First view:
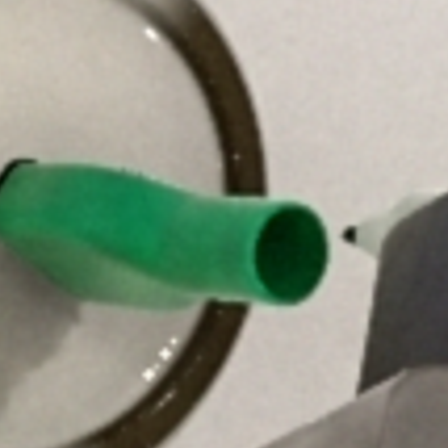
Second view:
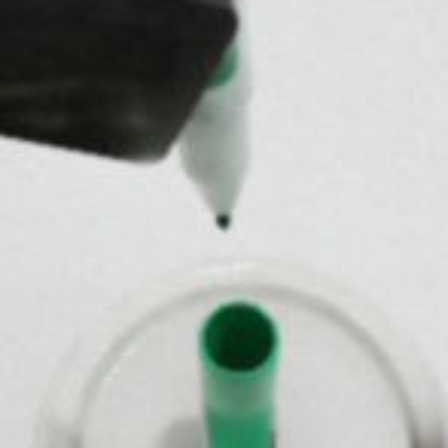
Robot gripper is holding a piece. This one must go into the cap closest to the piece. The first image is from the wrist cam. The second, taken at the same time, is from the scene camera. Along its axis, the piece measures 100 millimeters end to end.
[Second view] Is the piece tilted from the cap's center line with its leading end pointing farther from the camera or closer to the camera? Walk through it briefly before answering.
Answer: If it were straight, the piece would be seen about 29° from end-on
It's seen about 36° from end-on
Its tail end leans 36 - 29 = 7° farther from the camera, so its leading end points closer to the camera
Answer: closer
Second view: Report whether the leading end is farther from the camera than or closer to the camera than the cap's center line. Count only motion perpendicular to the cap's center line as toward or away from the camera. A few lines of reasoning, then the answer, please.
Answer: The second view: leading end at [224, 232], cap at [238, 338]
The first view: leading end at [339, 235], cap at [290, 253]
Let g be the gap along the axis, d the offset away from the second view's camera, and s the offset to the right in the second view
s ≈ -1.6 mm
In the second view it looks 12.2 mm out along the axis: 0.4 g + 0.91 d + 0.01 s = 12.2
In the first view it looks 4.4 mm out along the axis: 0.62 g - 0.67 d + 0.41 s = 4.4
Solving: g = 15.4 mm, d = 6.7 mm
Answer: farther
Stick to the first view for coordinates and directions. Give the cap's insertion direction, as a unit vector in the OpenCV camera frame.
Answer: [-0.70, 0.04, 0.71]
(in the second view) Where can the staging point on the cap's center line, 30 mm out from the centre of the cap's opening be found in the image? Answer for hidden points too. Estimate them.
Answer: [238, 218]
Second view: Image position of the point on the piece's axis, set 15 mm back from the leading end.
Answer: [214, 148]
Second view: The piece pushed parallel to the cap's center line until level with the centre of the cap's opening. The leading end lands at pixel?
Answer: [226, 290]
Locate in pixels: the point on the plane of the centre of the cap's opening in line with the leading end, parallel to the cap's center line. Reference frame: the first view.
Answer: [242, 227]
